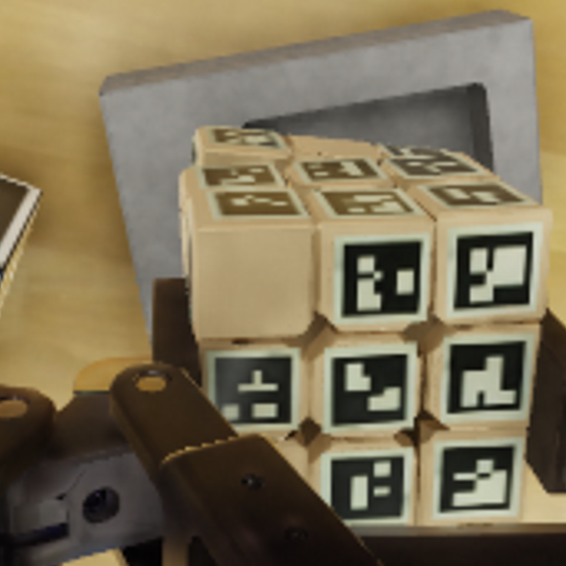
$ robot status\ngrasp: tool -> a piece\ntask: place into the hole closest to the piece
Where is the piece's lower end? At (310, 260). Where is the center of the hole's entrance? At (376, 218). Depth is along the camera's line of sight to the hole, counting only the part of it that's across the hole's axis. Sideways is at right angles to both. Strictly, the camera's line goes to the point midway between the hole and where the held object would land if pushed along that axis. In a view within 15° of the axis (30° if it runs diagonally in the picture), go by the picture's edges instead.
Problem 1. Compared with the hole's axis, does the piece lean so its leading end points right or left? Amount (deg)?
1 degree left

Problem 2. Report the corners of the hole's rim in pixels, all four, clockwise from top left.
(238, 122), (489, 80), (504, 306), (273, 344)

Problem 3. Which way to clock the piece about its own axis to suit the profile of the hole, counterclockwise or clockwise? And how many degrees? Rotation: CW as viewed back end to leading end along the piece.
15 degrees counterclockwise

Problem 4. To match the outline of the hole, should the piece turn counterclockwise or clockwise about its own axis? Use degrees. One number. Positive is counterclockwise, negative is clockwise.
15

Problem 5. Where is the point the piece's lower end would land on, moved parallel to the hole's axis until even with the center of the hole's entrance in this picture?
(295, 221)

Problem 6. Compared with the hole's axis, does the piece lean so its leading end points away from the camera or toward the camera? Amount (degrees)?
1 degree away

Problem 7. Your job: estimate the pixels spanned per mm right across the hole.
4.0

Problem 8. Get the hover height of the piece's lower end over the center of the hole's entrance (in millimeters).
25.7

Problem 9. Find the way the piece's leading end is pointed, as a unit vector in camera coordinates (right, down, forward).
[-0.04, -0.29, 0.96]
